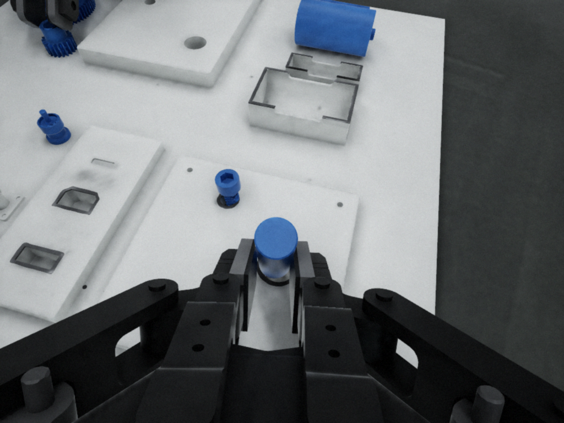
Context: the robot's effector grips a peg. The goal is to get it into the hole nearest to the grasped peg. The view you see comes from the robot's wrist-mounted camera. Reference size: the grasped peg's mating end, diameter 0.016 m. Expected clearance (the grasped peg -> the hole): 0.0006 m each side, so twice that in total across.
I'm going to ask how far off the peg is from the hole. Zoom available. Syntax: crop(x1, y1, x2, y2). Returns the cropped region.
crop(180, 170, 320, 310)
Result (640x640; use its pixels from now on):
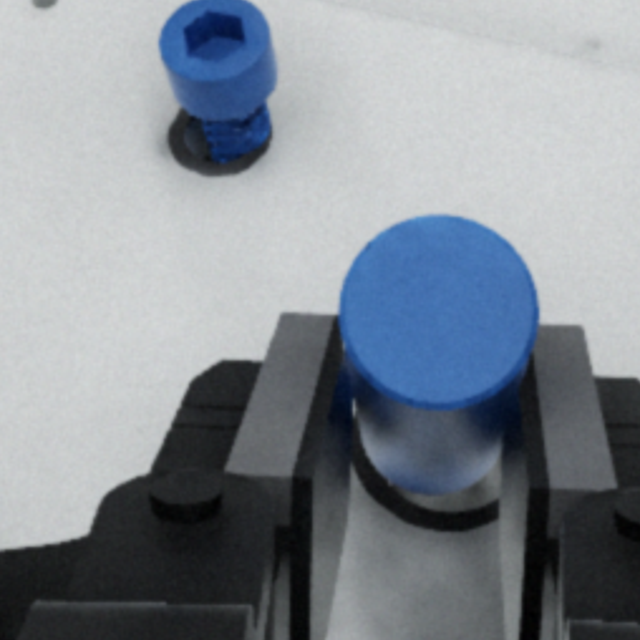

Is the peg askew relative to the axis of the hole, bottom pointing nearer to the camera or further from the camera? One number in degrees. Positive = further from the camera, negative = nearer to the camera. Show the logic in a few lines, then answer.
If it were straight, the peg would be seen about 25° from end-on
It's seen about 10° from end-on
Its rear end leans 25 - 10 = 15° nearer to the camera, so its bottom points further from the camera
Answer: 15

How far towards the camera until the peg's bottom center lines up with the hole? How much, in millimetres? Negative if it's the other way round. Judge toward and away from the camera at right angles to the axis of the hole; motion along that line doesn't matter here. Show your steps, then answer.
Bottom at [433, 422], hole at [451, 437]
Gap along the axis ≈ 3.2 mm
Pushed straight in, it lands at [433, 434]
Its miss has a component of 2.0 px further from the camera
Scale that way ≈ 8.37 px/mm
Offset = 2.0 / 8.37 = 0.2 mm
Answer: 0.2

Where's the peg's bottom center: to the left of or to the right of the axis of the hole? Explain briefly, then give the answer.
Bottom at [433, 422], hole at [451, 437]
Gap along the axis ≈ 3.2 mm
Pushed straight in, it lands at [433, 434]
Its miss has a component of 17.9 px to the left
Scale that way ≈ 9.1 px/mm
Offset = 17.9 / 9.1 = 2.0 mm
Answer: Left
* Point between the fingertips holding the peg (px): [426, 444]
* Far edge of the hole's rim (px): [453, 365]
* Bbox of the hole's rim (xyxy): [372, 366, 530, 511]
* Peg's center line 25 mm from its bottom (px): [434, 374]
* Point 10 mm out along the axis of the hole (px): [453, 397]
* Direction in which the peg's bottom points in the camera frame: [-0.02, 0.31, 0.95]
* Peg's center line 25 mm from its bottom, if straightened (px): [436, 310]
